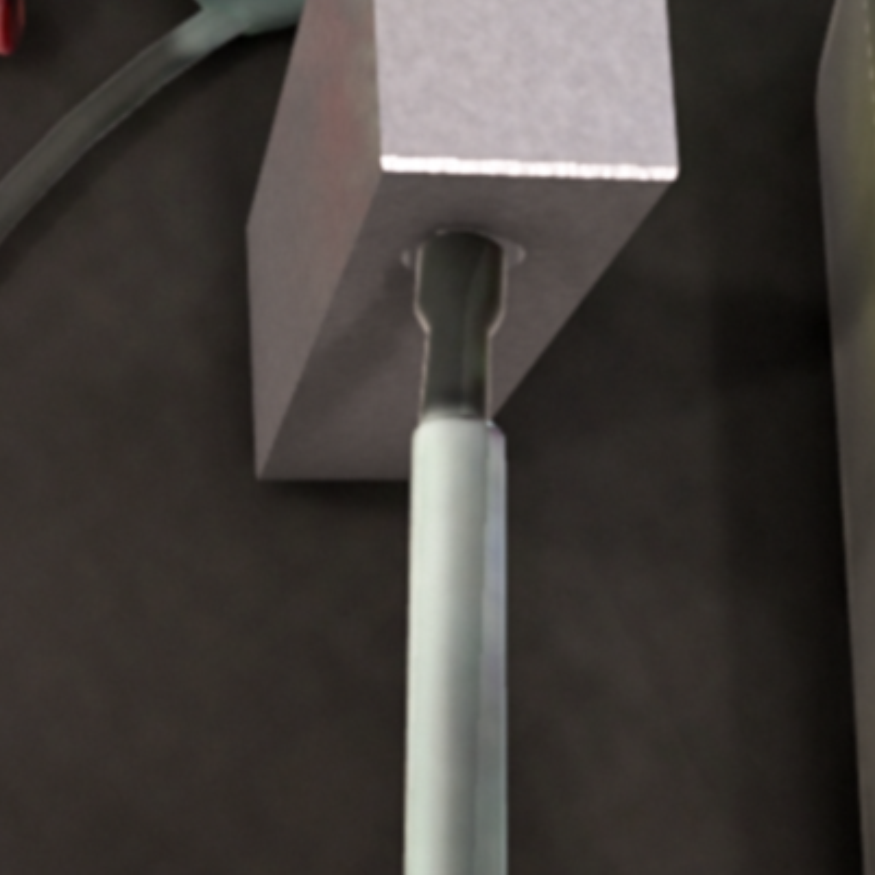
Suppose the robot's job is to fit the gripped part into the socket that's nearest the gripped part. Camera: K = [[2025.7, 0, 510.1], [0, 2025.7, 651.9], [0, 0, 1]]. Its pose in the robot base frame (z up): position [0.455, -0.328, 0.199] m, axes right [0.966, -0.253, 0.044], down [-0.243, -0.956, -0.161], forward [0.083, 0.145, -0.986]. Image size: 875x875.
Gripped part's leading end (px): (462, 248)
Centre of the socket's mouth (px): (463, 257)
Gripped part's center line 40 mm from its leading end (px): (457, 814)
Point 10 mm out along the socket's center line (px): (471, 394)
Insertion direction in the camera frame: [-0.06, -0.99, 0.16]
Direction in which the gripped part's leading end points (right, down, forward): [0.00, -0.93, 0.36]
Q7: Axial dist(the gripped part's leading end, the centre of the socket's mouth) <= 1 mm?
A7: Yes
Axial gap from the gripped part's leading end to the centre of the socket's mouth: 1.0 mm
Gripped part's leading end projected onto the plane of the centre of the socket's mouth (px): (461, 234)
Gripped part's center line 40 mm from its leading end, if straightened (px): (494, 836)
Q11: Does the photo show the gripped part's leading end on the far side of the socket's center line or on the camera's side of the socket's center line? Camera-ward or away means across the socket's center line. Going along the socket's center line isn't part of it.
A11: Camera's side
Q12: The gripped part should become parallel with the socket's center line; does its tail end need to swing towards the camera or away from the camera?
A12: Away
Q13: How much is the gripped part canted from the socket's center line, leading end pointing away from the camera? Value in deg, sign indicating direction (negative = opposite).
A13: 12
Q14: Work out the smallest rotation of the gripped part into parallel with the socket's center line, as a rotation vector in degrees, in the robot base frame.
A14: [11, -2, 4]
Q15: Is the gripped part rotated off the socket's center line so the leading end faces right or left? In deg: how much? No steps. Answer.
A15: Right, 3 deg
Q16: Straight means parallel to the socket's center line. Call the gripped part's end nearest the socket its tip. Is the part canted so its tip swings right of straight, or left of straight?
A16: Right
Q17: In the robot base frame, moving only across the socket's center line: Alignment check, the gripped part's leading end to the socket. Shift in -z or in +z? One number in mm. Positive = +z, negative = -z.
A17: -4.4
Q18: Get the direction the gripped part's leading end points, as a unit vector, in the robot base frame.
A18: [0.26, 0.95, -0.20]
